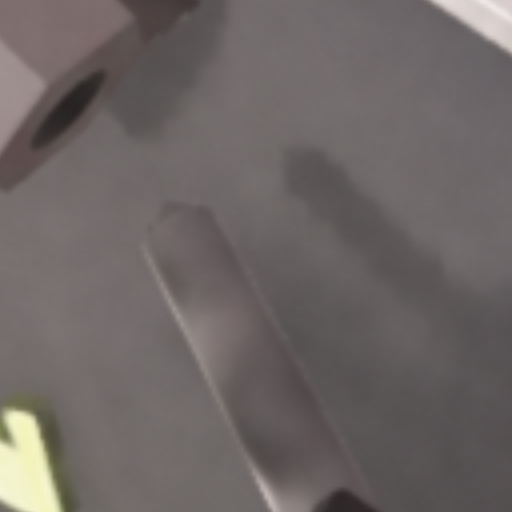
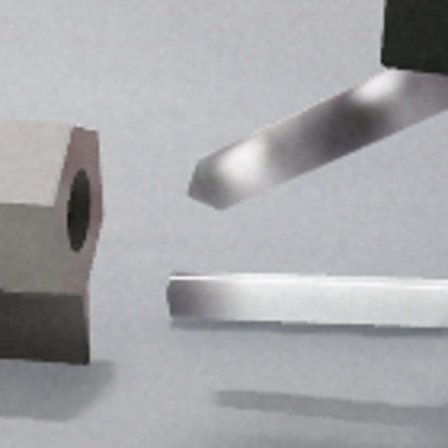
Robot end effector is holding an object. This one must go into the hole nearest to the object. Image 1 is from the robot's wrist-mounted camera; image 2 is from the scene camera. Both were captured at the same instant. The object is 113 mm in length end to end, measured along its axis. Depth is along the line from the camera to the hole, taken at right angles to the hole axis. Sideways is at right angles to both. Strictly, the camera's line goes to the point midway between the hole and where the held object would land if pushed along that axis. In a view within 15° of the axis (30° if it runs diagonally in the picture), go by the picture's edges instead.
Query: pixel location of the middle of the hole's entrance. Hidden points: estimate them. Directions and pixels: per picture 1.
(68, 111)

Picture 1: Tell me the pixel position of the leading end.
(164, 203)

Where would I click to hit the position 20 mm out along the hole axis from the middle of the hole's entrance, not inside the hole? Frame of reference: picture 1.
(207, 241)

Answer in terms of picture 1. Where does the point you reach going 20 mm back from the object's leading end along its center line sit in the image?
(255, 376)

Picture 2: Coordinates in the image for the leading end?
(188, 194)

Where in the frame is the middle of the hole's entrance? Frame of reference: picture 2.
(79, 210)

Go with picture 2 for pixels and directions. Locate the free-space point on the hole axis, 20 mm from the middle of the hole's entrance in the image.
(224, 220)

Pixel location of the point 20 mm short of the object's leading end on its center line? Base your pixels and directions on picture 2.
(320, 134)

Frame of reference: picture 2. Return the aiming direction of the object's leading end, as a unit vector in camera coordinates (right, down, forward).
[-0.86, 0.41, 0.31]

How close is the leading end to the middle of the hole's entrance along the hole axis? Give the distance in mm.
14.4 mm

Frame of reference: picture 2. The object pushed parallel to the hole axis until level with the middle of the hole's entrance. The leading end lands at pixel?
(84, 187)

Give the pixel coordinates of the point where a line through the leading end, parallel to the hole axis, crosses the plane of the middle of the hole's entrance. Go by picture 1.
(61, 106)

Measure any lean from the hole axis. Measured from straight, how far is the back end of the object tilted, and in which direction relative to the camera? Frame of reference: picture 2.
5°, toward the camera

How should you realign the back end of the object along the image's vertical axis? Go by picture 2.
Tilt it down

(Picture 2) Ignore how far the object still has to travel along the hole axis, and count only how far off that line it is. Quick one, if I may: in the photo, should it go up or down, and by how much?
Down, 3.1 mm

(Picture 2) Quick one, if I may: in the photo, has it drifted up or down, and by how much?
Up, 3.1 mm

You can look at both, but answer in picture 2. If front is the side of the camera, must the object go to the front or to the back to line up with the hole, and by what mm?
To the front, 1.7 mm.

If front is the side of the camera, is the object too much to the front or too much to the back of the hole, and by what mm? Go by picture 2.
Too much to the back, 1.7 mm.
